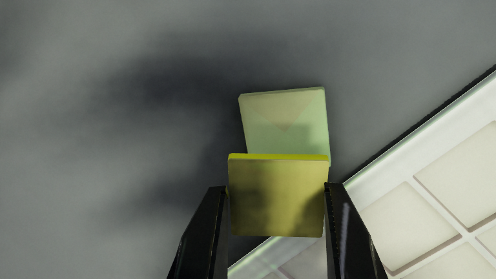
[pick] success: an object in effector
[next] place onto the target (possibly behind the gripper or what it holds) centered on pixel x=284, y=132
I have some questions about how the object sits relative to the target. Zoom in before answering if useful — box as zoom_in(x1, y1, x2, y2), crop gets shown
zoom_in(180, 49, 410, 279)
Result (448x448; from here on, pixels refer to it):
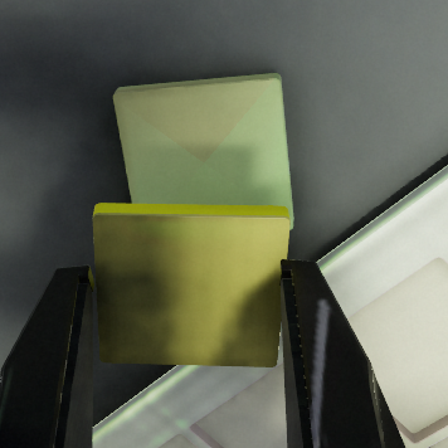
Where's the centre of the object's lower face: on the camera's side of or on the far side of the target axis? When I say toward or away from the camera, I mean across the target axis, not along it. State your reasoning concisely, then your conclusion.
Leading end at (189, 281), target at (204, 163)
Gap along the axis ≈ 20.8 mm
Pushed straight on, it lands at (206, 213)
Its miss has a component of 48.7 px away from the camera
Scale that way ≈ 5.37 px/mm
Offset = 48.7 / 5.37 = 9.1 mm
So: Far side
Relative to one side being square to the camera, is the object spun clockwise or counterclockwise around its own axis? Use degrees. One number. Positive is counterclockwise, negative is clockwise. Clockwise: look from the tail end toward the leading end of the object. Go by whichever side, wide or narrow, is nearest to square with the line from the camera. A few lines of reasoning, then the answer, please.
Across its leading end, its midline runs from (98, 279) to (281, 283)
Square to the camera, that would run from (98, 280) to (281, 282)
So it's rolled about 1° clockwise
So: -1
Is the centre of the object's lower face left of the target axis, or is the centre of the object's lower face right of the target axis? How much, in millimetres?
2.4 mm right
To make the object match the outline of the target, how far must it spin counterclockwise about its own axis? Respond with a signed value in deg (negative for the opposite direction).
9
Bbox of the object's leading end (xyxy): [94, 202, 288, 353]
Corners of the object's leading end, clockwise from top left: (94, 202), (288, 205), (275, 353), (101, 349)
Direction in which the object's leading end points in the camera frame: [0.06, -0.50, 0.87]
